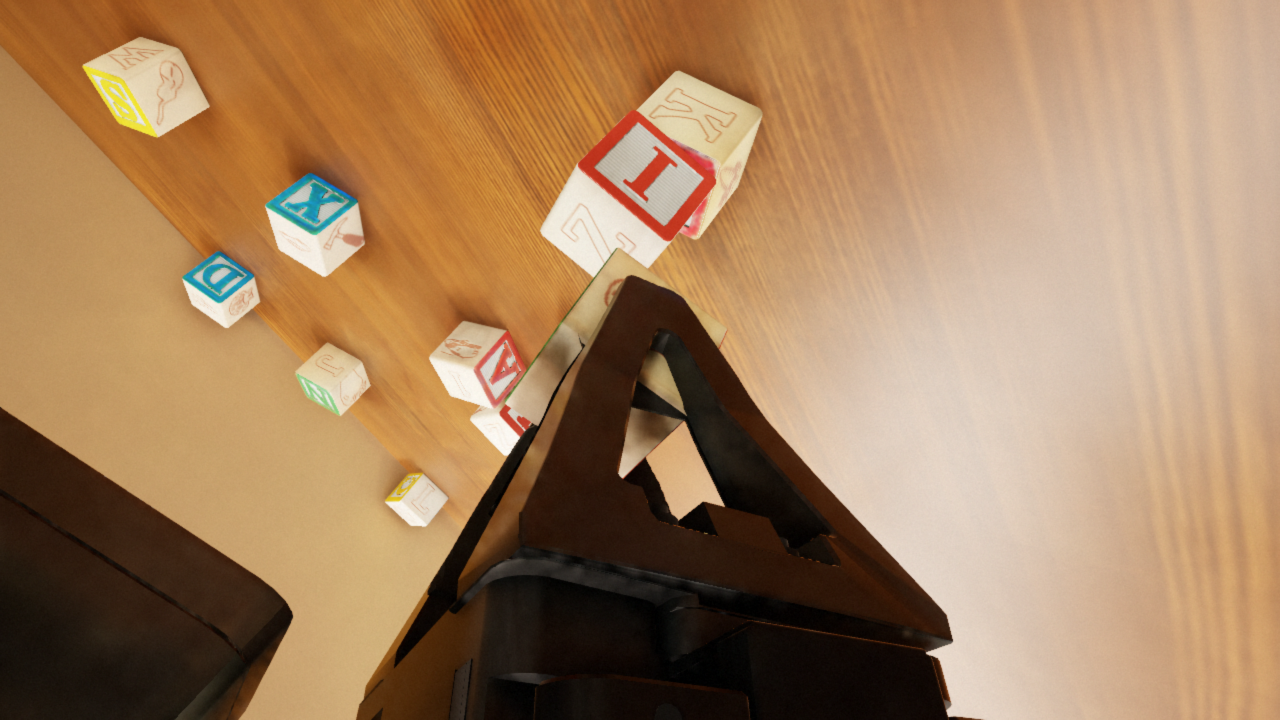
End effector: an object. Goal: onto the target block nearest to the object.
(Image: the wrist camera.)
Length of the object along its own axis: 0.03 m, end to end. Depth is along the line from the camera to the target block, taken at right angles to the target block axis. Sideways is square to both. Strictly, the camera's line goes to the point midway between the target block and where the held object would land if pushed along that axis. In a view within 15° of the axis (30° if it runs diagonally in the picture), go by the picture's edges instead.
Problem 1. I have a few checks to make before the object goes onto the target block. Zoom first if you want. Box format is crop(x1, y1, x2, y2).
crop(390, 0, 960, 570)
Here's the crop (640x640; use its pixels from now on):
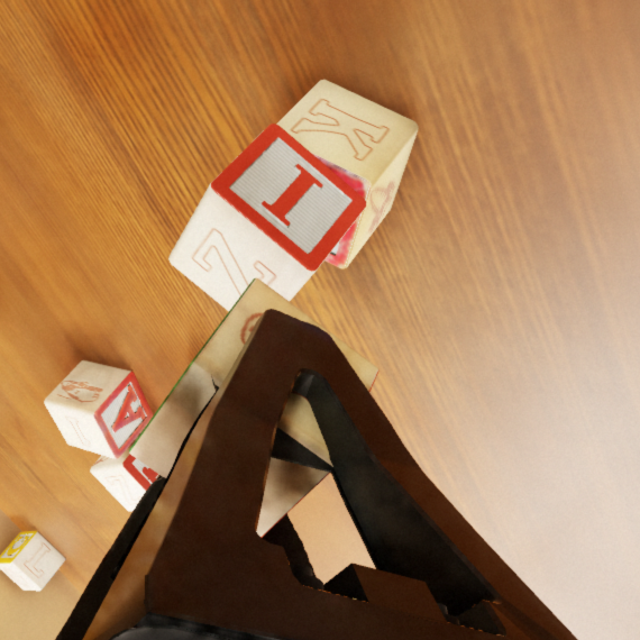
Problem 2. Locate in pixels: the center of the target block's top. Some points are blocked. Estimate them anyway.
[234, 267]
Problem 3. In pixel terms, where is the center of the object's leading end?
[282, 365]
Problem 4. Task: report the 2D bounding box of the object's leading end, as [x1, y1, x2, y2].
[191, 273, 382, 446]
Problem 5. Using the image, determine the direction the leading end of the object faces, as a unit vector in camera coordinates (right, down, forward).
[0.33, -0.59, 0.74]
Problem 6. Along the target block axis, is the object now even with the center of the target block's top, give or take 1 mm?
no
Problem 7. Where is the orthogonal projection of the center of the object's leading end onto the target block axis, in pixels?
[179, 329]
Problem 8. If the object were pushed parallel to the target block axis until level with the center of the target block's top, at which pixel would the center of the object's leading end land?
[332, 297]
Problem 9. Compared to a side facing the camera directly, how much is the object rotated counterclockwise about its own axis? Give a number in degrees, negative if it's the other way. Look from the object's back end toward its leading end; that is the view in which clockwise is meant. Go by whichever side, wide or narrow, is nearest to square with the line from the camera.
-7
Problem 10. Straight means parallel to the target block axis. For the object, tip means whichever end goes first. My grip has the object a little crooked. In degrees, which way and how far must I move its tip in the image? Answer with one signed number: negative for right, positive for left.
-3°
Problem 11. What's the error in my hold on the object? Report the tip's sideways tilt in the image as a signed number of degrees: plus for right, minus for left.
-3°
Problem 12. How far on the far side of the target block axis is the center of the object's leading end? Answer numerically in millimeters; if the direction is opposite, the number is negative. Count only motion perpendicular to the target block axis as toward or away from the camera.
-13.5
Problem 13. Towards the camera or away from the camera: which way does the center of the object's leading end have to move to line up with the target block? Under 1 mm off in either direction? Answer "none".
away
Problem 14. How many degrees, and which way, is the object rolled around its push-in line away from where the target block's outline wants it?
2° counterclockwise.
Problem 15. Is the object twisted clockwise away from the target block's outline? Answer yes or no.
No
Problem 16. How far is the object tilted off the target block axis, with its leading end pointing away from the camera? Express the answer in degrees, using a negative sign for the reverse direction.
14
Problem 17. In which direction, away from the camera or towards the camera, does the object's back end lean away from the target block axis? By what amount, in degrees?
14° towards
